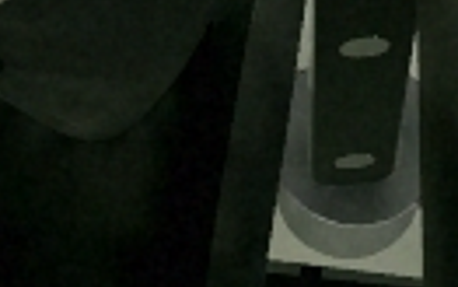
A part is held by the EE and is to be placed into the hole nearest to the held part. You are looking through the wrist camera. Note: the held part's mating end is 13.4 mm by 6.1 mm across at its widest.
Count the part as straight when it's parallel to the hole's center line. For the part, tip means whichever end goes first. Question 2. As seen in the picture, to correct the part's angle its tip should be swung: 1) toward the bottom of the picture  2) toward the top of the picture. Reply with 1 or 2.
2

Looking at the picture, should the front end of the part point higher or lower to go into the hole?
higher

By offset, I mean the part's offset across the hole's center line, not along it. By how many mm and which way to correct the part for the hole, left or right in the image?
1.2 mm right

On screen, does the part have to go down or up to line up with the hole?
Up

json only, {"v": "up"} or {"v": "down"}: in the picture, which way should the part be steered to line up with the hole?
{"v": "up"}

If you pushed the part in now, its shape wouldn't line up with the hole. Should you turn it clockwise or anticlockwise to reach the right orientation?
Turn it clockwise.

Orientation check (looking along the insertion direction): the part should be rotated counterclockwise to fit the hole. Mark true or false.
False

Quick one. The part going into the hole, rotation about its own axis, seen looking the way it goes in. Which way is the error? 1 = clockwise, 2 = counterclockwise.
2
